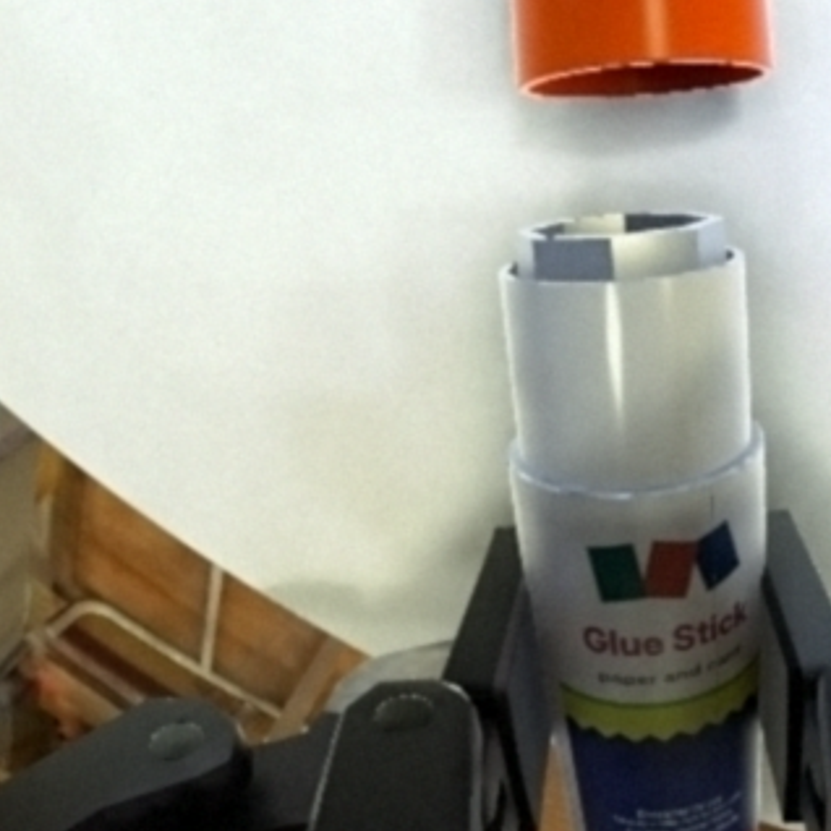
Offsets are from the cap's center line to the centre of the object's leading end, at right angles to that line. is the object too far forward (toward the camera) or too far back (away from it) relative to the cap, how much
too far forward, 7 mm

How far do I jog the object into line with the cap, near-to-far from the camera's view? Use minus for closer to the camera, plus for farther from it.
+7 mm

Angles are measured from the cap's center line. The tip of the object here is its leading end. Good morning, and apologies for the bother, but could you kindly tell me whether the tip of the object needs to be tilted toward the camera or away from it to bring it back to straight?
Away

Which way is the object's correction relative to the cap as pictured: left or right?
Right

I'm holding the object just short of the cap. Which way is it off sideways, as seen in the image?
Left.

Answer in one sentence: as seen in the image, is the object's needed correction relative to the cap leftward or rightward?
Its needed correction is rightward.
